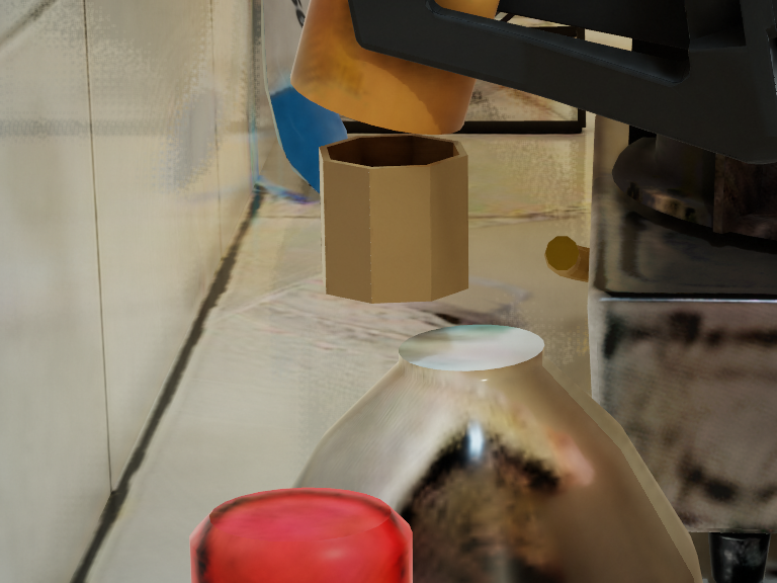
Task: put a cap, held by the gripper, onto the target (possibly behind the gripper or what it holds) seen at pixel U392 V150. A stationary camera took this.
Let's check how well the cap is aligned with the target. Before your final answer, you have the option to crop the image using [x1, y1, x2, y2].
[220, 0, 560, 340]
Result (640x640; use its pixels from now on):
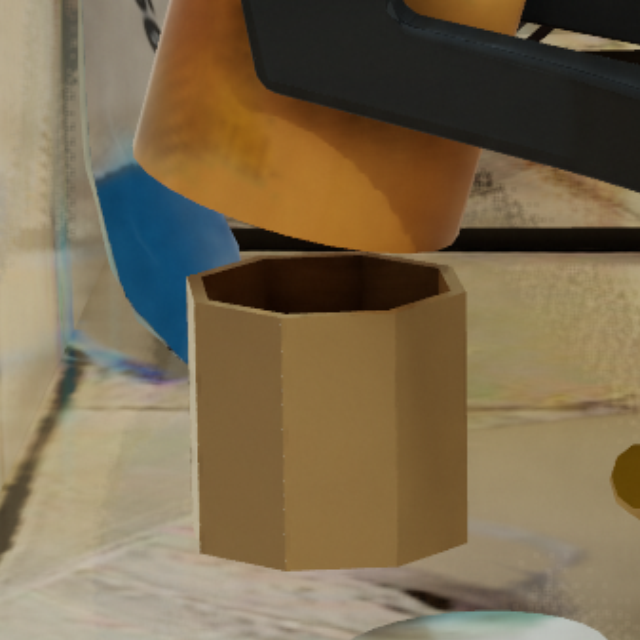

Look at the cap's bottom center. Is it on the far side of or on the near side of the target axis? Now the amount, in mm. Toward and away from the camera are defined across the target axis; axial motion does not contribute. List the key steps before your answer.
Bottom at [295, 190], target at [324, 283]
Gap along the axis ≈ 7.6 mm
Pushed straight on, it lands at [296, 265]
Its miss has a component of 19.2 px to the far side
Scale that way ≈ 2.31 px/mm
Offset = 19.2 / 2.31 = 8.3 mm
So: far side, 8.3 mm

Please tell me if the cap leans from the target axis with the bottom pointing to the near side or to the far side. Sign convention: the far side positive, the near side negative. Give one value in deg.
4

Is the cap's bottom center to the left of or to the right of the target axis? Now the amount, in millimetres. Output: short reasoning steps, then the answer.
Bottom at [295, 190], target at [324, 283]
Gap along the axis ≈ 7.6 mm
Pushed straight on, it lands at [296, 265]
Its miss has a component of 27.8 px left
Scale that way ≈ 10.07 px/mm
Offset = 27.8 / 10.07 = 2.8 mm
So: left, 2.8 mm

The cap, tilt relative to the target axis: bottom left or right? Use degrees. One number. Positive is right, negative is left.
-16

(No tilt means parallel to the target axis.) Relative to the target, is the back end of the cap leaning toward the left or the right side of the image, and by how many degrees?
Toward the right side, 16 degrees

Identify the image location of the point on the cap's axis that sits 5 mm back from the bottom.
[308, 143]

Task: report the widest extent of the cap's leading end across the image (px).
338 px

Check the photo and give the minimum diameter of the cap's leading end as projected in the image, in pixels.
90 px
